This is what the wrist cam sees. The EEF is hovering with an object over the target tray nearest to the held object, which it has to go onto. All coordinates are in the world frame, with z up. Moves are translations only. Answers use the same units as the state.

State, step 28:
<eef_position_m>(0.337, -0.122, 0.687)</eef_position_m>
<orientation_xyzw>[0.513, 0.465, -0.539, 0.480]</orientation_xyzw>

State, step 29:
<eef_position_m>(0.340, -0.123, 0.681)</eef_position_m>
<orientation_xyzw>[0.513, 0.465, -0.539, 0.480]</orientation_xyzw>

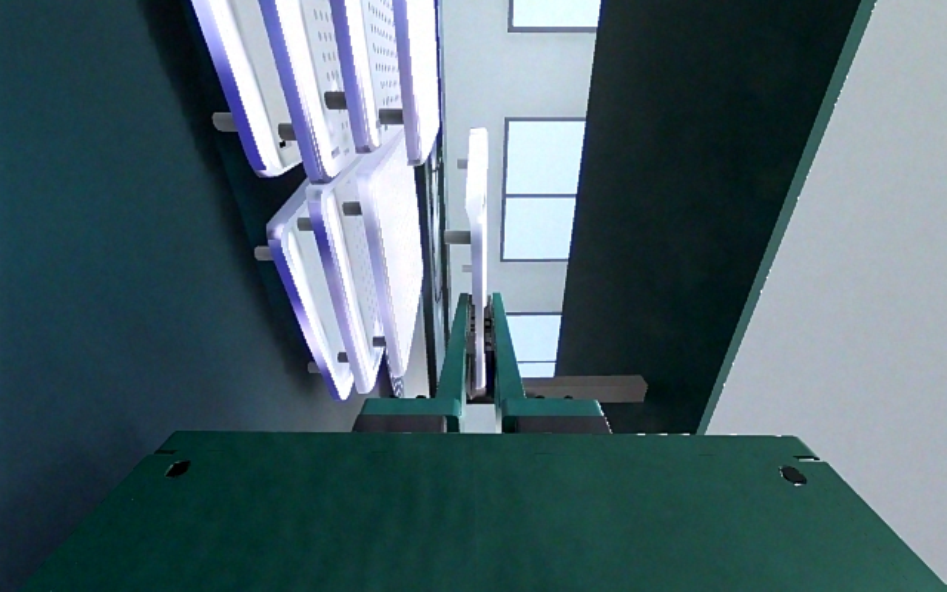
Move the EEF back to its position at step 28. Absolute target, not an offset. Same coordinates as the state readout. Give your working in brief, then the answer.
Now at (0.340, -0.123, 0.681)
Move by (-0.003, 0.001, 0.006)
x: 0.340 - 0.003 = 0.337
y: -0.123 + 0.001 = -0.122
z: 0.681 + 0.006 = 0.687
Final answer: (0.337, -0.122, 0.687)
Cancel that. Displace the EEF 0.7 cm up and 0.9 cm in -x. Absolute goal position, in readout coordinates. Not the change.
(0.331, -0.123, 0.688)
